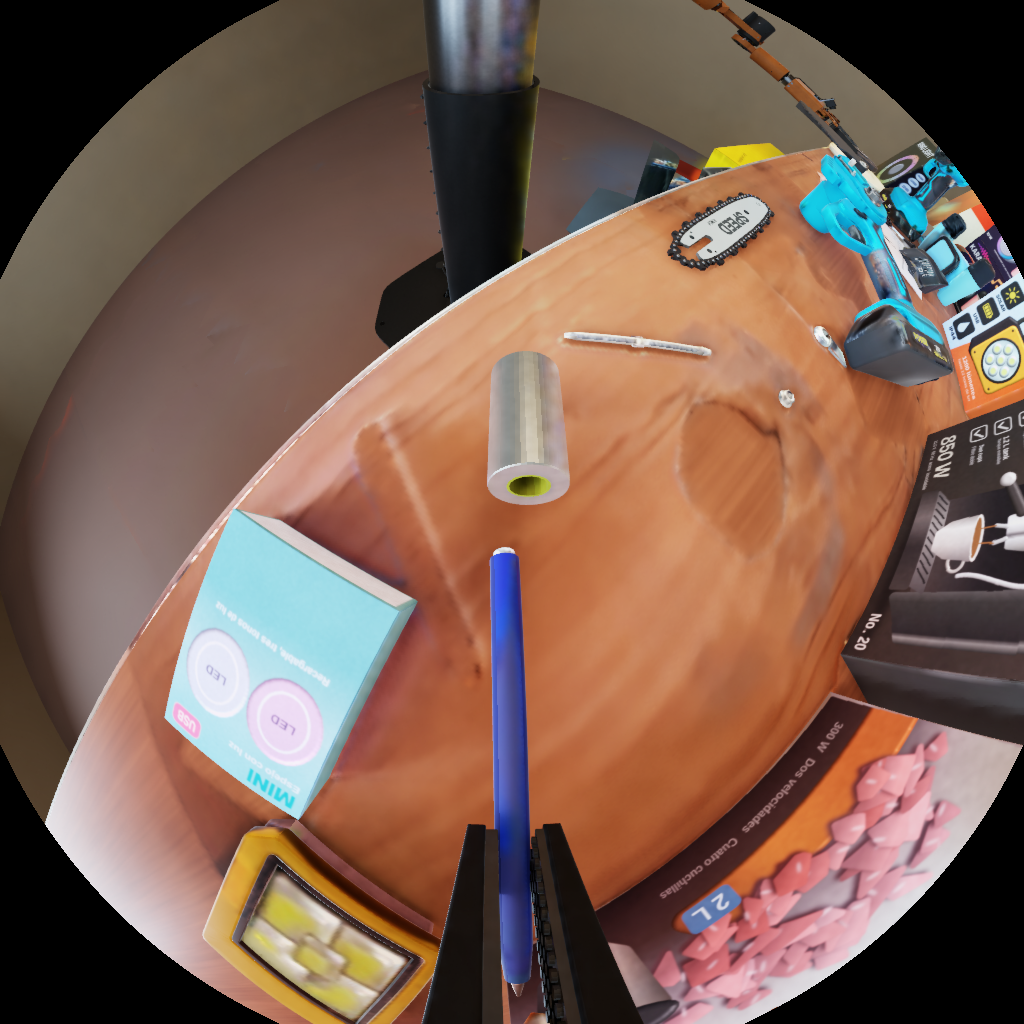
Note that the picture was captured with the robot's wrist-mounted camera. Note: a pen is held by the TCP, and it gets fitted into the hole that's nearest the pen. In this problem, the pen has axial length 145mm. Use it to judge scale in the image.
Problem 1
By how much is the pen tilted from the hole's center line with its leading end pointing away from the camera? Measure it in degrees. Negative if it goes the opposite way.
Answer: 7
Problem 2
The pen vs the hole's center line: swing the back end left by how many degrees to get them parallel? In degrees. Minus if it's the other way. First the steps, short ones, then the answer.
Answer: Leading end at x=504, y=552
50 mm back along its center line: x=508, y=712
If it were straight, that would be at x=504, y=712
The difference has a component of 5.3 px right
At about 3.55 px/mm, that's 5.3 / 3.55 = 1.5 mm
Its back end leans asin(1.5 / 50) = 2° that way, so its leading end points left
=> 2
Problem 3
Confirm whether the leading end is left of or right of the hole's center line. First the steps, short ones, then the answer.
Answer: Leading end at x=504, y=552, hole at x=528, y=486
Gap along the axis ≈ 22.0 mm
Pushed straight in, it lands at x=504, y=491
Its miss has a component of 24.1 px left
Scale that way ≈ 2.94 px/mm
Offset = 24.1 / 2.94 = 8.2 mm
=> left
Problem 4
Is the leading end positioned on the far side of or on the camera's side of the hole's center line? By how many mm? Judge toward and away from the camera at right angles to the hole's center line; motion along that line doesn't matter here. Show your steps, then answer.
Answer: Leading end at x=504, y=552, hole at x=528, y=486
Gap along the axis ≈ 22.0 mm
Pushed straight in, it lands at x=504, y=491
Its miss has a component of 5.1 px away from the camera
Scale that way ≈ 1.43 px/mm
Offset = 5.1 / 1.43 = 3.6 mm
=> 3.6 mm to the far side
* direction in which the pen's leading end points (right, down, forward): [-0.03, -0.84, 0.55]
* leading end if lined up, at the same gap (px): x=530, y=548
